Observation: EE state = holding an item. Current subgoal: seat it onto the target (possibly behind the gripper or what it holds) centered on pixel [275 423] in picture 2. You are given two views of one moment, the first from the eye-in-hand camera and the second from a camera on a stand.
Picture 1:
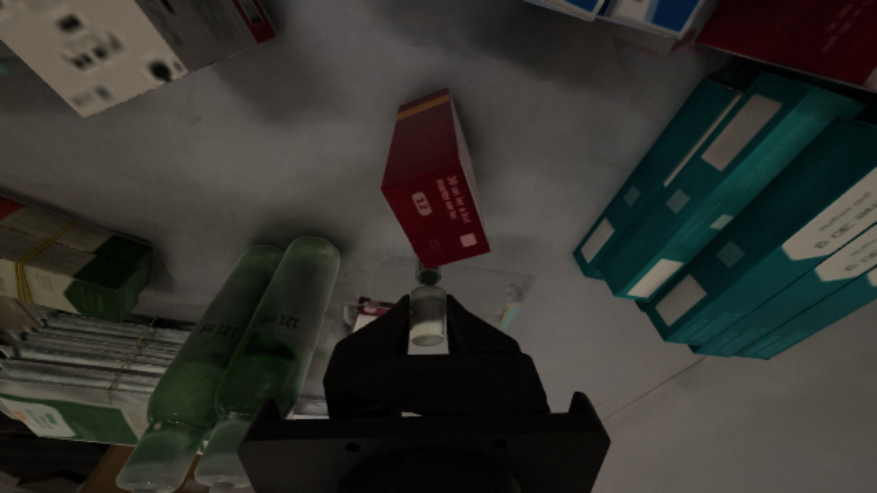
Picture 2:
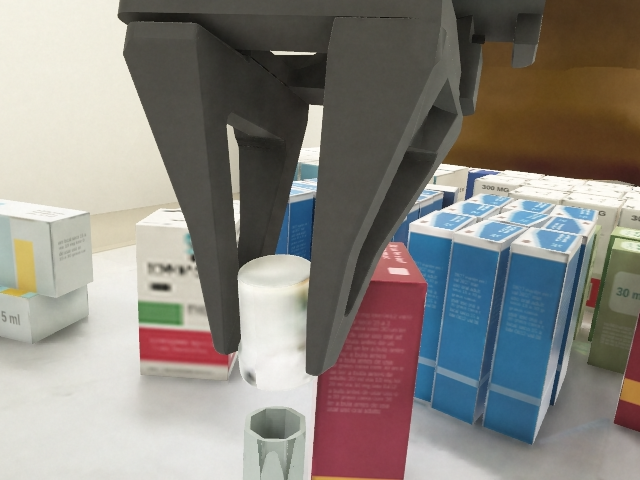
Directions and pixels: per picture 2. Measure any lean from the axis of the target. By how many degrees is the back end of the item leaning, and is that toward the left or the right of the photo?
5°, toward the left.
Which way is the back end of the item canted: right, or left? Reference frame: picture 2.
It's canted left.
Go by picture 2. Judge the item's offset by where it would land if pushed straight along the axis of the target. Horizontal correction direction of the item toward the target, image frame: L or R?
L
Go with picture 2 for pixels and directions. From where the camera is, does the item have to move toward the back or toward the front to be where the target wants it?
front
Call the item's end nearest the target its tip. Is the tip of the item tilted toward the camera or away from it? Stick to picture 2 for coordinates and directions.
away
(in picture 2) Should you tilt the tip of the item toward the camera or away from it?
toward
